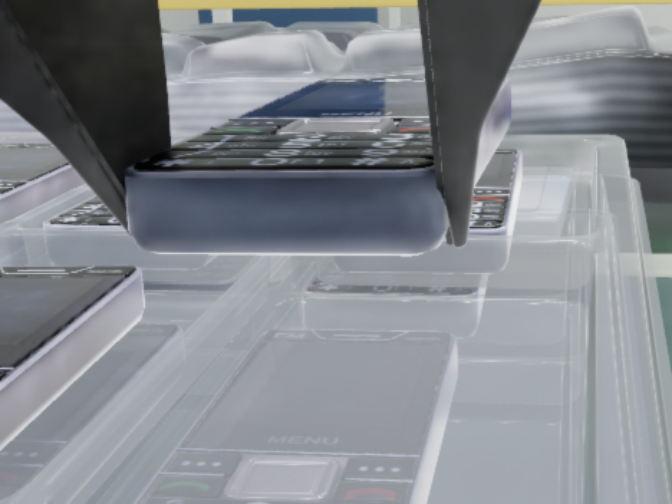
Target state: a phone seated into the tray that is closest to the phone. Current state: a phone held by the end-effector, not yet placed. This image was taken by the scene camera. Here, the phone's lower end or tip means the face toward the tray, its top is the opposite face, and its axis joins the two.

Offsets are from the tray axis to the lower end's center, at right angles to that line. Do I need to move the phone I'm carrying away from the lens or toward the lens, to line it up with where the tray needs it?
I need to move it toward the lens.
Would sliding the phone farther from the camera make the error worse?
Yes
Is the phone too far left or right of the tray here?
left
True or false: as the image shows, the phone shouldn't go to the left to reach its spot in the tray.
True
